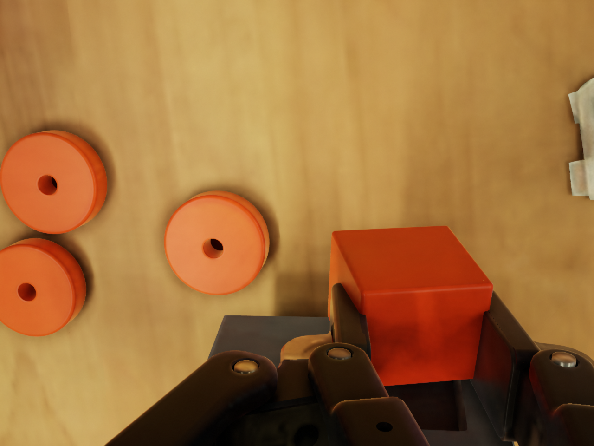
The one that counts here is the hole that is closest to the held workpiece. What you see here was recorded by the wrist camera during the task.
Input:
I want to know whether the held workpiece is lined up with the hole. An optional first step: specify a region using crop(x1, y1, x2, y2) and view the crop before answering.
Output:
crop(270, 176, 540, 446)
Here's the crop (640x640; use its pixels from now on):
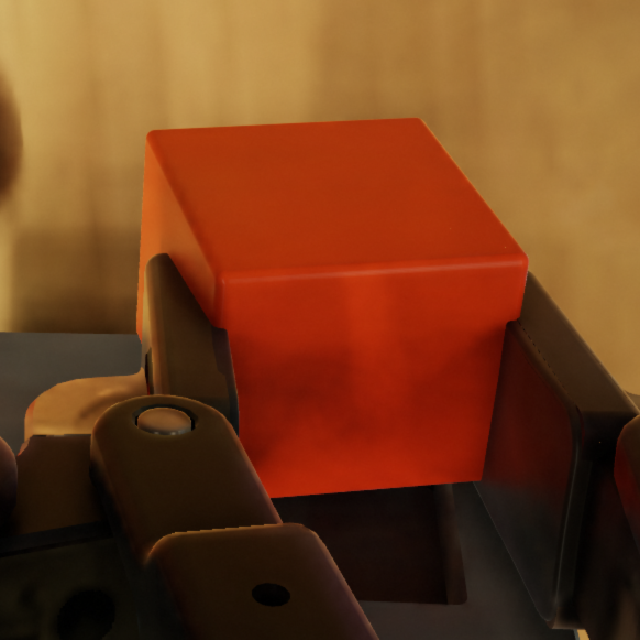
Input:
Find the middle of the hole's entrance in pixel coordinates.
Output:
(296, 486)
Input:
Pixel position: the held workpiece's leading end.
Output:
(304, 401)
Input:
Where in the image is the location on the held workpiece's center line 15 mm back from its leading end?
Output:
(316, 291)
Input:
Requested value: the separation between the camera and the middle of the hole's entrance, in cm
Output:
18.0 cm
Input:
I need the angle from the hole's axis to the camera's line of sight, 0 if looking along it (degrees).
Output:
50
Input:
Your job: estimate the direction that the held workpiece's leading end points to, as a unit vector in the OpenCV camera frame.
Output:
[-0.02, 0.90, 0.43]
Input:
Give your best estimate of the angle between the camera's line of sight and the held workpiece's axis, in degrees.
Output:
54
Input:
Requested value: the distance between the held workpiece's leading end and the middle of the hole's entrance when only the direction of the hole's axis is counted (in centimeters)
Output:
0.93
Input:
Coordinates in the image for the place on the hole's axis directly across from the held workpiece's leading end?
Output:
(296, 421)
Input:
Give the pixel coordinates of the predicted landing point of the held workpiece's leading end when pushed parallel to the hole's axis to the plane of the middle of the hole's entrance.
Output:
(303, 464)
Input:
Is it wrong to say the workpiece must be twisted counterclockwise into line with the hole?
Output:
Yes
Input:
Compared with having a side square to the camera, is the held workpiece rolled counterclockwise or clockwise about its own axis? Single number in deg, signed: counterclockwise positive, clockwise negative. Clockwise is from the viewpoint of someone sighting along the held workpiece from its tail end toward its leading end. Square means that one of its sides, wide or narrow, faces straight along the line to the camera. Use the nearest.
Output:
21
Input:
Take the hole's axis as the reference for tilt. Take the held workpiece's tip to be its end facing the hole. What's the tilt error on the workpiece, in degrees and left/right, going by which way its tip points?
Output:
5° left
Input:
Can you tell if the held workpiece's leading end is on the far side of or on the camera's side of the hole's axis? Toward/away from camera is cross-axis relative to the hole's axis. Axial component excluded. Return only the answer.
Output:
Far side
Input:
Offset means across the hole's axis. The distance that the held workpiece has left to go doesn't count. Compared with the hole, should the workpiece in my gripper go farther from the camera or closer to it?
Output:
It should go closer to the camera.
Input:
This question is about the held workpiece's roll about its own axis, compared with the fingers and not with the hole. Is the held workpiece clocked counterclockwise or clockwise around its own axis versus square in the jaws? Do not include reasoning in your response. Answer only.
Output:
Counterclockwise
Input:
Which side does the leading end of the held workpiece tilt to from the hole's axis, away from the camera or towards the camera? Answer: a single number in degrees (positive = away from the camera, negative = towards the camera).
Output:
-1
